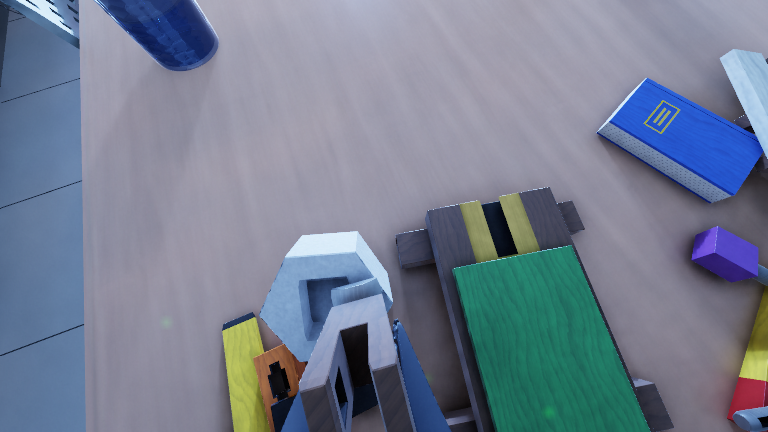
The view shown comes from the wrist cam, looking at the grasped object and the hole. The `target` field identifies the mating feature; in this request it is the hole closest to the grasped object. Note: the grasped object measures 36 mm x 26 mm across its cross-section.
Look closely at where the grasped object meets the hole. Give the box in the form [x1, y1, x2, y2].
[270, 172, 530, 432]
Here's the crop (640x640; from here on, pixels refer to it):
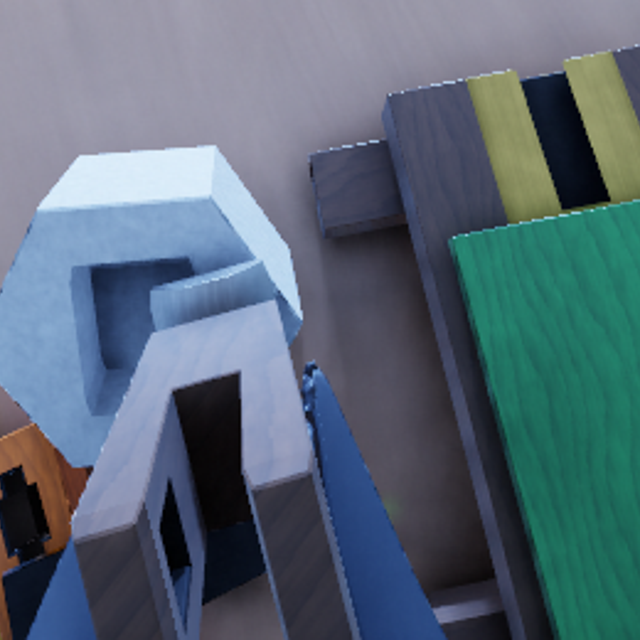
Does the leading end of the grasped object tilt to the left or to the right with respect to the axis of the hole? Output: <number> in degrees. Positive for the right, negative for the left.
2
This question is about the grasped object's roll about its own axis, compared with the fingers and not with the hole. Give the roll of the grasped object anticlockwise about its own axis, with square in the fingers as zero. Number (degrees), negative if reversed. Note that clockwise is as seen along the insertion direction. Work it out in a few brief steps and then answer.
Across its leading end, its midline runs from (168, 368) to (285, 336)
Square in the fingers, that would run from (167, 355) to (286, 349)
So it's rolled about 13° anticlockwise
=> 13
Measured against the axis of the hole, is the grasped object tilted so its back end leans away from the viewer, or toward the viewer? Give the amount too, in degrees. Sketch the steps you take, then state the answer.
Leading end at (227, 352)
50 mm back along its center line: (223, 462)
If it were straight, that would be at (224, 544)
The difference has a component of 73.5 px toward the viewer
At about 5.97 px/mm, that's 73.5 / 5.97 = 12.3 mm
Its back end leans asin(12.3 / 50) = 14° that way, so its leading end points away from the viewer
=> 14° toward
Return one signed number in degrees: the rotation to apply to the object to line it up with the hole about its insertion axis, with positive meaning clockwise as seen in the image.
10
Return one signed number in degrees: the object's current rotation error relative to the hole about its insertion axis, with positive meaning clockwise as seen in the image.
-10
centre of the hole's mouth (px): (139, 338)
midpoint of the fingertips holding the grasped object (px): (229, 387)
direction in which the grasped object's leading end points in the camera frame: [-0.07, 0.04, 1.00]
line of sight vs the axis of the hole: 31°
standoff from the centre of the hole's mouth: 6.5 mm
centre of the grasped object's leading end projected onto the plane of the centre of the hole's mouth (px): (227, 336)
